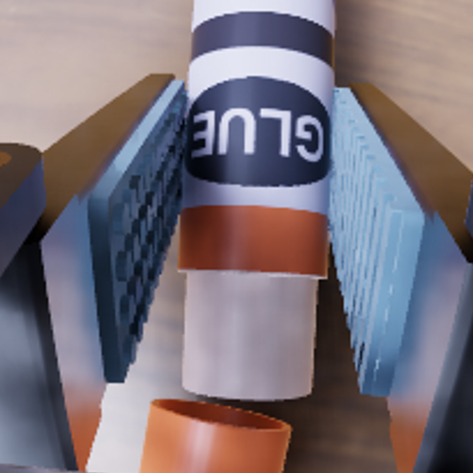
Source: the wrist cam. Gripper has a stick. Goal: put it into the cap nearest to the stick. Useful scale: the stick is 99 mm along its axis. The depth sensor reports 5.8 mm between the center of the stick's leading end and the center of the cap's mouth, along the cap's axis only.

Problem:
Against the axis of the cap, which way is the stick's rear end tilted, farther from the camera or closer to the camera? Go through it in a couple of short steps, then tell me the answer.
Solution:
If it were straight, the stick would be seen about 85° from end-on
It's seen about 81° from end-on
Its rear end leans 85 - 81 = 4° closer to the camera, so its leading end points farther from the camera
So: Closer
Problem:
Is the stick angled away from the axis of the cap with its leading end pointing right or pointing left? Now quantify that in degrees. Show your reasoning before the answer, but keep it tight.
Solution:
Leading end at x=247, y=388
50 mm back along its center line: x=259, y=108
If it were straight, that would be at x=297, y=119
The difference has a component of 38.5 px left
At about 5.49 px/mm, that's 38.5 / 5.49 = 7.0 mm
Its rear end leans asin(7.0 / 50) = 8° that way, so its leading end points right
So: Right, 8 degrees
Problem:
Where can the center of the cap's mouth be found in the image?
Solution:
x=221, y=414
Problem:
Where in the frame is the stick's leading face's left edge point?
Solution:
x=182, y=384
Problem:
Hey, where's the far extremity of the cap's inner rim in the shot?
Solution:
x=223, y=406
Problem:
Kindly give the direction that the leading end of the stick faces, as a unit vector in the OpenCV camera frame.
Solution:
[-0.05, 1.00, 0.05]
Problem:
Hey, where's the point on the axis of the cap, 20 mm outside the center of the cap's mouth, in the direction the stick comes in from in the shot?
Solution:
x=241, y=306
